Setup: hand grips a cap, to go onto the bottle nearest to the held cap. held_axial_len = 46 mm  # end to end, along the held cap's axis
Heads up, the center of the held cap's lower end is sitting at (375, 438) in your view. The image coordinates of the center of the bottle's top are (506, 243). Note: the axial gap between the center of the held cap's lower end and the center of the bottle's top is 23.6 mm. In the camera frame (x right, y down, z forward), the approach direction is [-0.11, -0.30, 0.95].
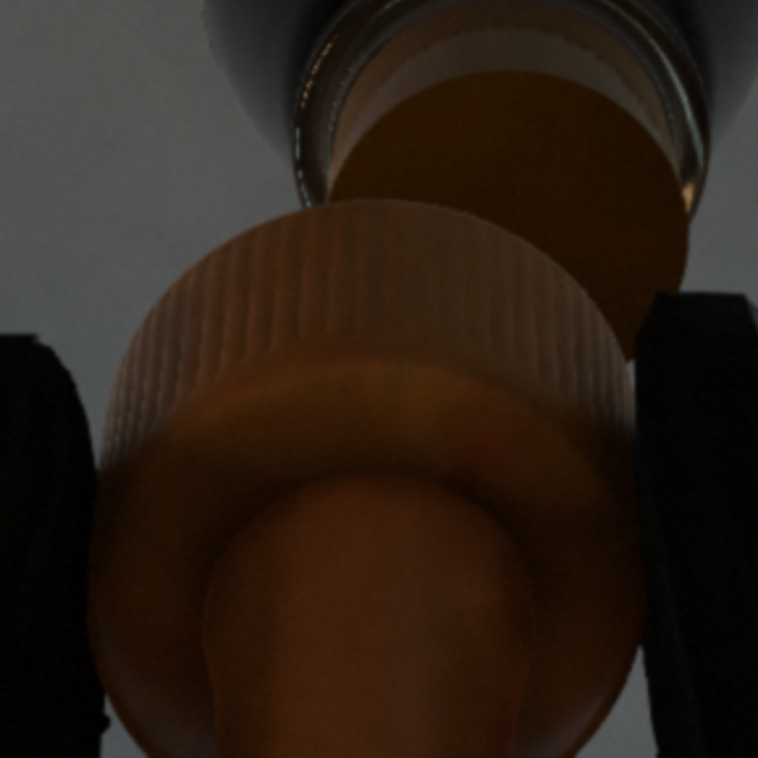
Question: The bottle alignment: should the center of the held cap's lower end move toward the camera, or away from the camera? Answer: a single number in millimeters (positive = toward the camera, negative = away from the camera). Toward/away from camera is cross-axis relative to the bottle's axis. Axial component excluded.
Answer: 2.8
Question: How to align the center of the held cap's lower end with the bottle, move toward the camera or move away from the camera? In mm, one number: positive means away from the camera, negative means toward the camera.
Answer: -2.8
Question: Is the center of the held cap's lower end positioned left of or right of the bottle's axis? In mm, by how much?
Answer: left, 8.2 mm
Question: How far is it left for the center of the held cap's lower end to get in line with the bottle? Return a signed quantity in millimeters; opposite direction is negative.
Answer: -8.2
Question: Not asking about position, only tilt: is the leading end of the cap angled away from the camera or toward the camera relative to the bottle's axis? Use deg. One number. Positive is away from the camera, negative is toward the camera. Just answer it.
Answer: -0.2
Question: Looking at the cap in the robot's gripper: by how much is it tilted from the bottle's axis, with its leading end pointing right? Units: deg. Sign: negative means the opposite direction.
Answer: -1.2
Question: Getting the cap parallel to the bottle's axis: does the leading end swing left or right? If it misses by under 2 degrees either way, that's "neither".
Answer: neither
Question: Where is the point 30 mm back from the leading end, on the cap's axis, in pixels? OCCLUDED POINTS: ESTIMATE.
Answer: (367, 724)
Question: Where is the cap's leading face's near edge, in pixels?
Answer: (376, 193)
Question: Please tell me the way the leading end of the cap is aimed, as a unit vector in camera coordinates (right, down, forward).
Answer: [-0.12, -0.30, 0.95]
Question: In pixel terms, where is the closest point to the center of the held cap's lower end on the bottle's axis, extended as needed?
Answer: (513, 395)
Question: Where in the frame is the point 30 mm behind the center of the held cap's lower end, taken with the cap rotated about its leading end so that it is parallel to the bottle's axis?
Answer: (354, 722)
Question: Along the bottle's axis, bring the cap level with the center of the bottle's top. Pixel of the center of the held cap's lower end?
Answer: (386, 280)
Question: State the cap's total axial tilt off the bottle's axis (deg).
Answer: 1.2 degrees
